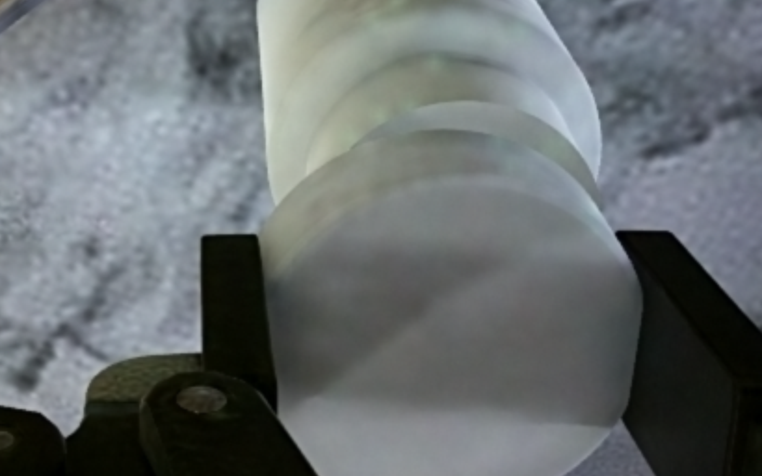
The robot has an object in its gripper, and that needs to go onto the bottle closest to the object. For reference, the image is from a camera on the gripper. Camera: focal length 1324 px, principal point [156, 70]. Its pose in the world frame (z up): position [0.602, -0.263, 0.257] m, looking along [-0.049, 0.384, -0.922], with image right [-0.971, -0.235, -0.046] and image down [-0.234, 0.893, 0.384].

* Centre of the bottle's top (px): [455, 231]
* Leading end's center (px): [427, 299]
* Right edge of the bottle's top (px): [600, 193]
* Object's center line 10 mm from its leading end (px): [443, 343]
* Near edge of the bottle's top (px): [419, 105]
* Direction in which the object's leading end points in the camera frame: [0.00, -0.36, 0.93]
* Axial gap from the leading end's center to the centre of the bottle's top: 23.2 mm
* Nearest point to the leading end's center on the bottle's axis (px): [485, 323]

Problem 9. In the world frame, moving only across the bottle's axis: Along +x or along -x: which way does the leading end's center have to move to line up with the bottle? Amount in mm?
8.2 mm -x

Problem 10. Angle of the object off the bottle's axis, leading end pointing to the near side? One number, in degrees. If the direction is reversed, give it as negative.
-1

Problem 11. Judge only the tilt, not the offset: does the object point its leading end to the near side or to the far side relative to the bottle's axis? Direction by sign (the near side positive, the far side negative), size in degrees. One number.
-1

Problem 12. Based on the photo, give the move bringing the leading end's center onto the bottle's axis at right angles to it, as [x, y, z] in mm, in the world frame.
[-8.2, 1.5, 0.0]

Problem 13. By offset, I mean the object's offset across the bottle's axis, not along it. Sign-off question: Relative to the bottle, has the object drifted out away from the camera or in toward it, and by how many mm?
In toward the camera, 5.6 mm

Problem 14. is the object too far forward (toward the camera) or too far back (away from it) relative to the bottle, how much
too far forward, 5.6 mm

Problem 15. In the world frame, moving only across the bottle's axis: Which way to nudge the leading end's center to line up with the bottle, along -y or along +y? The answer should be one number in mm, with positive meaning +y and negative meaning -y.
1.5

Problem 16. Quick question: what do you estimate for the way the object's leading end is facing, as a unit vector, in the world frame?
[0.04, 0.04, -1.00]

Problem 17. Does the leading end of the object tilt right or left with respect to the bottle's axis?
Left

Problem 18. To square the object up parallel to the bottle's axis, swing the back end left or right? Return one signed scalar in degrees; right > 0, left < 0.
-3

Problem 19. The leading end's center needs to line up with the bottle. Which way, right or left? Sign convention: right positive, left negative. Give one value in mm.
6.1

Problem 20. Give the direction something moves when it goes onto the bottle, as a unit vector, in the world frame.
[0.00, 0.00, -1.00]
